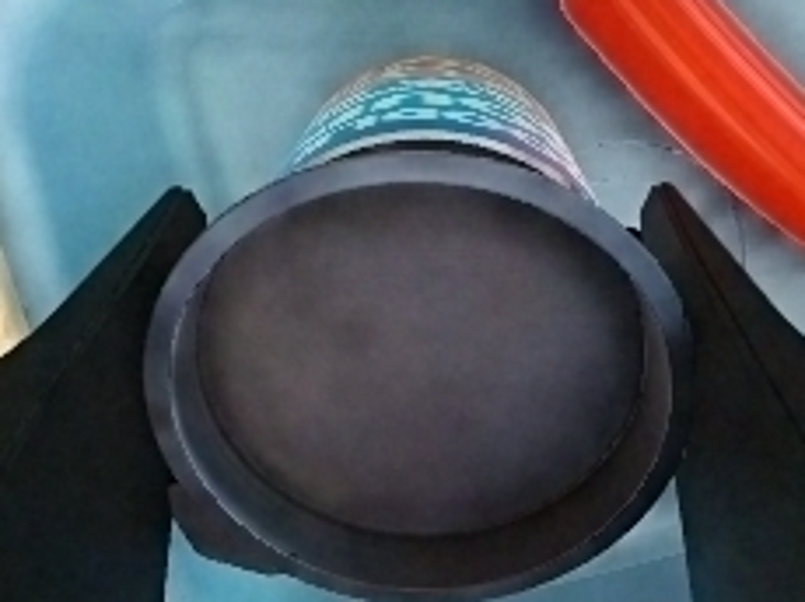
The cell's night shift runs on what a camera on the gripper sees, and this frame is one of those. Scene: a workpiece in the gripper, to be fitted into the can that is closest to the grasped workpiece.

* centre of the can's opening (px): (427, 337)
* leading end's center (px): (421, 364)
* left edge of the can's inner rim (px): (222, 322)
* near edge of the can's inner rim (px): (436, 136)
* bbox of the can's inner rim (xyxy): [225, 138, 632, 506]
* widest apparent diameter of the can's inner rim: 408 px
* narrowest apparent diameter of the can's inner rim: 366 px
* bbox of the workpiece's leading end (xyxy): [194, 151, 650, 531]
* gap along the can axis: 16.1 mm
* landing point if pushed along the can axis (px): (423, 316)
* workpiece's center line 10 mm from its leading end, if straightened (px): (419, 399)
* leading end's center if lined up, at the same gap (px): (425, 387)
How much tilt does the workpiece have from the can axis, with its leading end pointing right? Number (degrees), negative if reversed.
0
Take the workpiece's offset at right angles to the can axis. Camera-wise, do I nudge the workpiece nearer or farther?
farther
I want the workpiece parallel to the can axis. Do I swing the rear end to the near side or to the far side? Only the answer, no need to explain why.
near side
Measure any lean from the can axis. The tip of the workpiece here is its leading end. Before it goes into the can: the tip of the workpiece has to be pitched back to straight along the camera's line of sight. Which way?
Away from the lens
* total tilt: 7 degrees
